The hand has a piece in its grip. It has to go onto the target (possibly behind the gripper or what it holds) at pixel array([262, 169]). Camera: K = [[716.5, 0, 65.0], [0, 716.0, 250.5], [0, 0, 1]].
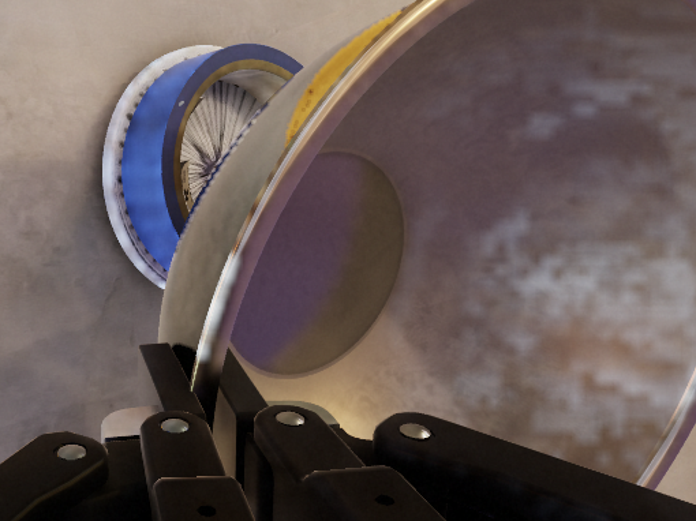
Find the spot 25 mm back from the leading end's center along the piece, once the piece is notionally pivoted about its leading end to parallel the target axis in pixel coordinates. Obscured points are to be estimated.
(378, 270)
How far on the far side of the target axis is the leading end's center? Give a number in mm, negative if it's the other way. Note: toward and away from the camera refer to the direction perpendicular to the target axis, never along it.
-4.5
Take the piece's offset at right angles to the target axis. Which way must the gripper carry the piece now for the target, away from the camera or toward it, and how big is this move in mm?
Away from the camera, 4.5 mm.
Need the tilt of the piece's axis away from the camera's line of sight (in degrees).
46
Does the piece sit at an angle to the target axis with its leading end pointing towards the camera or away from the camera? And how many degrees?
5° away
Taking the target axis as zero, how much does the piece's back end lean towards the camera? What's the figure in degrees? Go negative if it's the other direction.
5
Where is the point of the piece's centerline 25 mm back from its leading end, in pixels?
(370, 290)
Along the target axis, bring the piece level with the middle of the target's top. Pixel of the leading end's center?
(254, 262)
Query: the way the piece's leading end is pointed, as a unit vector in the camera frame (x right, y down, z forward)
[-0.40, -0.28, 0.87]
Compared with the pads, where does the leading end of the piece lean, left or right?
Left
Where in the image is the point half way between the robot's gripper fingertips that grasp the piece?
(182, 383)
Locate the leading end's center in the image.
(314, 266)
